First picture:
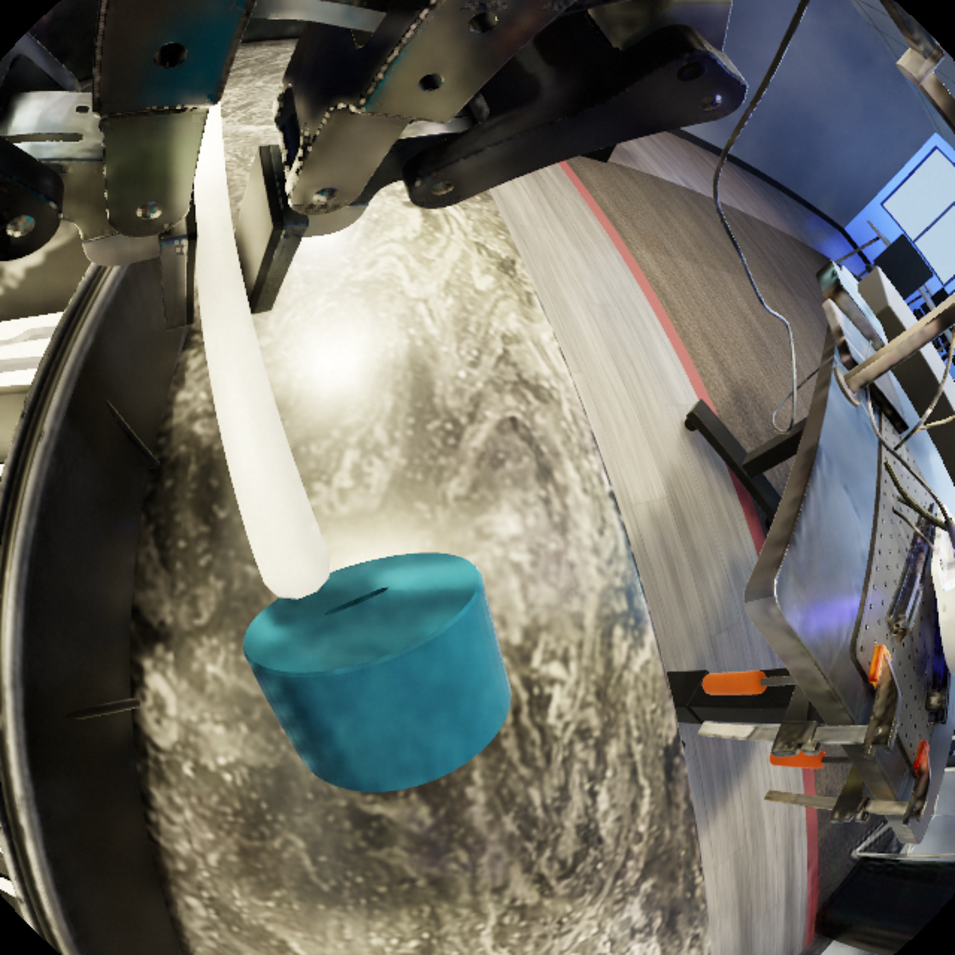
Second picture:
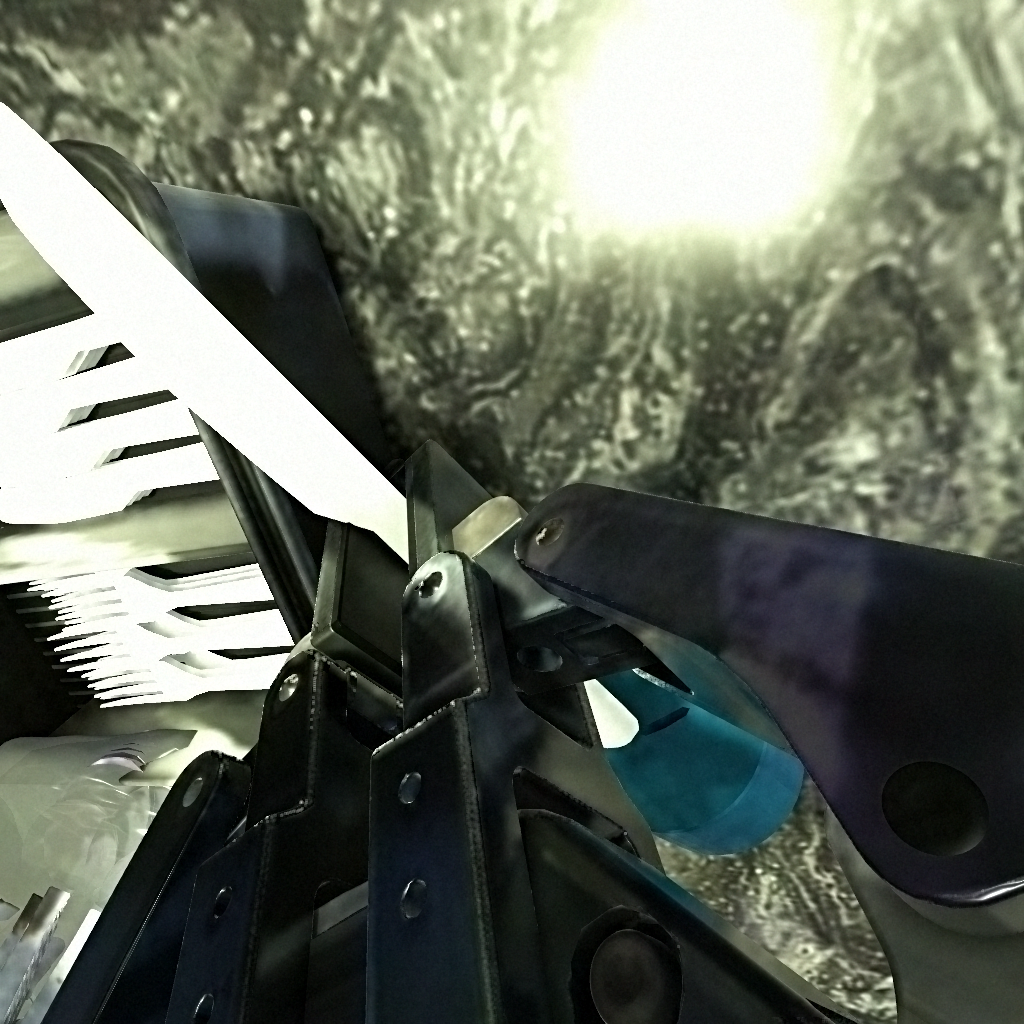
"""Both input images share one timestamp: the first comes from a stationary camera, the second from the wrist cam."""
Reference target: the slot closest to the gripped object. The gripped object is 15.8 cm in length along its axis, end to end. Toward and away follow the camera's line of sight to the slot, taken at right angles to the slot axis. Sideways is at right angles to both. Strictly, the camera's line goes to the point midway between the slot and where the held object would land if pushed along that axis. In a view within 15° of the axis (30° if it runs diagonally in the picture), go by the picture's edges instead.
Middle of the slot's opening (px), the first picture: (358, 600)
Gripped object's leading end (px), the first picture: (307, 595)
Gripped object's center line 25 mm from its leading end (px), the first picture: (257, 460)
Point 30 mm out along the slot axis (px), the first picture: (310, 445)
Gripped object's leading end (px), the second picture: (625, 742)
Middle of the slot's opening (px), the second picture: (664, 722)
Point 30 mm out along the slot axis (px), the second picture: (601, 677)
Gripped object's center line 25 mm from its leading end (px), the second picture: (561, 683)
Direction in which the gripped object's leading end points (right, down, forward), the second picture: [0.63, 0.66, 0.42]
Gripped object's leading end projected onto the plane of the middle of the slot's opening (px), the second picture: (636, 749)
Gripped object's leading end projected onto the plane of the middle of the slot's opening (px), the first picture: (319, 623)
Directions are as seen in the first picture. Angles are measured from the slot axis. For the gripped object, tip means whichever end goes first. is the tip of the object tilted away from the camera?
no
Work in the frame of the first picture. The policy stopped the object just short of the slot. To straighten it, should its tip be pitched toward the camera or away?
Its tip should be pitched away from the camera.
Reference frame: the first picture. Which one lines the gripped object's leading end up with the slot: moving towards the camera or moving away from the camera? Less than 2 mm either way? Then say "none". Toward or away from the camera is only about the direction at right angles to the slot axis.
Away
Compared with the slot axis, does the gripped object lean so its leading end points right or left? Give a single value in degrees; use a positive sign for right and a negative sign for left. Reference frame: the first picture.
3
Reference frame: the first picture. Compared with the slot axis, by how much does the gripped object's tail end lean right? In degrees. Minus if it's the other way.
-3
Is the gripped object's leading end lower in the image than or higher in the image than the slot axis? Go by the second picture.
Lower
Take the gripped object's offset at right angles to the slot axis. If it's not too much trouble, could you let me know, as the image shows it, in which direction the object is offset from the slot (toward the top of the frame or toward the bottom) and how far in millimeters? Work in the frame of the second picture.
Toward the bottom of the frame, 8.9 mm
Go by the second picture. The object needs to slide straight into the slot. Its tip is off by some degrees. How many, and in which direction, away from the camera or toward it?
13 degrees, toward the camera.
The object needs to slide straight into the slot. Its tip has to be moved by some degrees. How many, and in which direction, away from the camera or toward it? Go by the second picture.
13 degrees, away from the camera.
